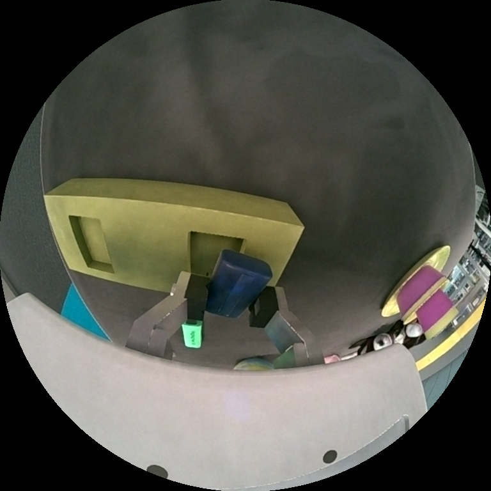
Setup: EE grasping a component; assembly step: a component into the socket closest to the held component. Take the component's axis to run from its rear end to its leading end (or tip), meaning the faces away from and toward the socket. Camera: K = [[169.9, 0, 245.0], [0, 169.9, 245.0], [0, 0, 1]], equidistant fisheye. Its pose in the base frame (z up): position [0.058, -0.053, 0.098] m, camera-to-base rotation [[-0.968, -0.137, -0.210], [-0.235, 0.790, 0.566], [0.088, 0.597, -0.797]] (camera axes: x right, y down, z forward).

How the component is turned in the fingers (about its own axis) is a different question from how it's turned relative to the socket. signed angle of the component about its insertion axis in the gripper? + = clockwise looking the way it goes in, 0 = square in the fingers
+9°
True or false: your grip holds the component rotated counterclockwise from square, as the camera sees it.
False
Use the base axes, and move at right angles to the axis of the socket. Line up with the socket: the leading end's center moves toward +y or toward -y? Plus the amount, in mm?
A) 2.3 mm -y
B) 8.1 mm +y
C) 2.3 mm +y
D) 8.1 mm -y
A
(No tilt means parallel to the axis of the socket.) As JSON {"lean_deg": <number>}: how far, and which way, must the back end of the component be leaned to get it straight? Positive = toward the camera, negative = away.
{"lean_deg": -4}
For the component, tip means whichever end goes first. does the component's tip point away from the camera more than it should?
yes
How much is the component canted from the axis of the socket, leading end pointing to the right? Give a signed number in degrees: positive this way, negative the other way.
4
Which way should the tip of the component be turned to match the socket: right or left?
Left
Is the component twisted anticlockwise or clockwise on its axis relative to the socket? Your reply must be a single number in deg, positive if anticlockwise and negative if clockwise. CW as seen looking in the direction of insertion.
-11
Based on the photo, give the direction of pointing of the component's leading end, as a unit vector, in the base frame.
[-0.07, 0.05, -1.00]
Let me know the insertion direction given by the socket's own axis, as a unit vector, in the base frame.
[0.00, 0.00, -1.00]
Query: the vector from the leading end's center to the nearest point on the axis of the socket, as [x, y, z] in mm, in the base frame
[11.3, -2.3, 0.0]
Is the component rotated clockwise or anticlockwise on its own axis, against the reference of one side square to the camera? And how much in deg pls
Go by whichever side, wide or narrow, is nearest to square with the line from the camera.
20 degrees clockwise
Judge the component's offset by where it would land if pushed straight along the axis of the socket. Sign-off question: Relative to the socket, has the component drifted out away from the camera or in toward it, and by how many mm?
Out away from the camera, 3.9 mm
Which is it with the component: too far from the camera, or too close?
Too far from the camera, 3.9 mm.
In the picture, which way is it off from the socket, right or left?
right
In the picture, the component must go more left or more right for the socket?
More left
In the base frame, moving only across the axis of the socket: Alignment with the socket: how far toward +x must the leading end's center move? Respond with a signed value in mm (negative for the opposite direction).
11.3
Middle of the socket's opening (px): x=212, y=266
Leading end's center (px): x=232, y=279
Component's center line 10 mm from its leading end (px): x=232, y=293
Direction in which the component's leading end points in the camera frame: [-0.03, -0.54, 0.84]
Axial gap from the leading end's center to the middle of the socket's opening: 5.6 mm
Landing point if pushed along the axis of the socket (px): x=232, y=272
